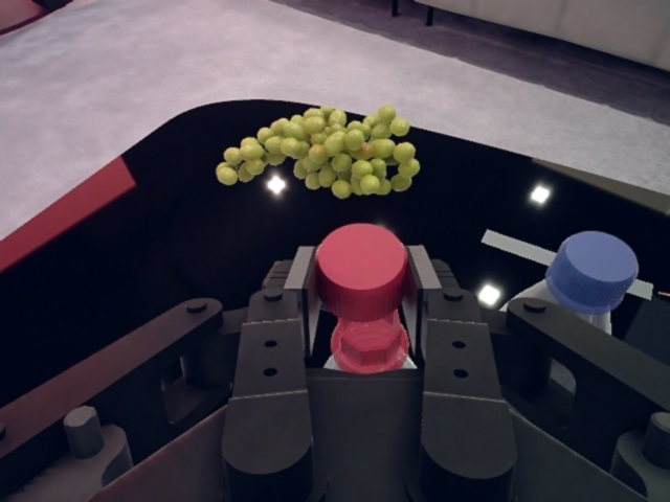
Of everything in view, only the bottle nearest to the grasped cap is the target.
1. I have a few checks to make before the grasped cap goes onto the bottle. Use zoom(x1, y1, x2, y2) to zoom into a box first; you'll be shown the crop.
zoom(250, 210, 410, 370)
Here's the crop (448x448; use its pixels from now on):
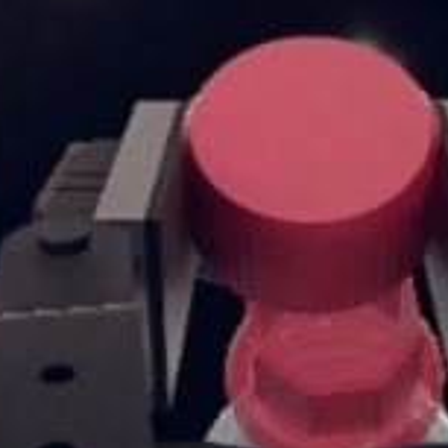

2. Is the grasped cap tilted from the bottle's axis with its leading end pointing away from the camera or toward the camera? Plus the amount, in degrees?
Toward, 1°

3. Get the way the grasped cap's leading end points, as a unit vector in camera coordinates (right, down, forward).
[0.05, 0.64, 0.76]

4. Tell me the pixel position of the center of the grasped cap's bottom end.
(310,207)

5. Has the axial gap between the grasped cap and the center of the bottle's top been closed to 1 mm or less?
No

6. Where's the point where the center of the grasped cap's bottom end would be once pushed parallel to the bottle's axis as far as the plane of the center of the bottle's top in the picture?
(314,312)

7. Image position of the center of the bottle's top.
(332,315)

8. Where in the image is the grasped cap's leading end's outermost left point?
(186,209)

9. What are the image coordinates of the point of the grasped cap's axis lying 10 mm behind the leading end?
(310,157)

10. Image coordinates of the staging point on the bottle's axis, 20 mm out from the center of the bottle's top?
(331,232)
